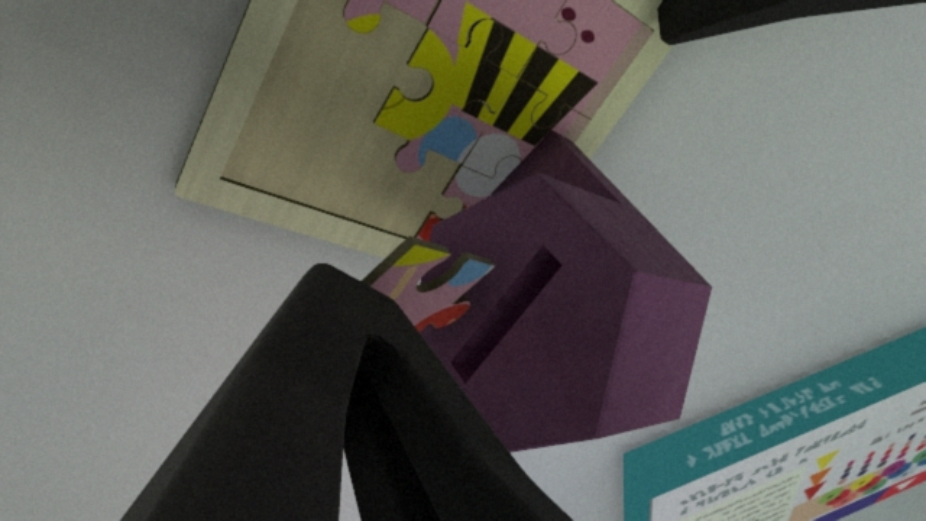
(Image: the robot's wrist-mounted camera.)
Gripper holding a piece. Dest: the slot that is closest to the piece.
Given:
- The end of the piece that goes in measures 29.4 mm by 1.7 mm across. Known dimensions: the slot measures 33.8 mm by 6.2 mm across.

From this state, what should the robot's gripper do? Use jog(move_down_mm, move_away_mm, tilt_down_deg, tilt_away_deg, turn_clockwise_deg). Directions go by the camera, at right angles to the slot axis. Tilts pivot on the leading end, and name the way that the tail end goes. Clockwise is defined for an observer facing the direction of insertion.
jog(0.6, -9.0, 0, 15, -7)
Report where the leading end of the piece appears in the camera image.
(460, 311)
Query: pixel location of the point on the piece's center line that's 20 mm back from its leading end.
(409, 308)
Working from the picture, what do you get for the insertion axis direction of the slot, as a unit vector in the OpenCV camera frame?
[0.66, 0.10, 0.74]
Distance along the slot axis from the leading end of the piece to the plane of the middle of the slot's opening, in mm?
3.0 mm
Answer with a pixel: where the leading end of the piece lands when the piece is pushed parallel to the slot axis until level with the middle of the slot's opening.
(469, 312)
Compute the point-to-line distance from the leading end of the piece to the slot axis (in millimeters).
9.0 mm
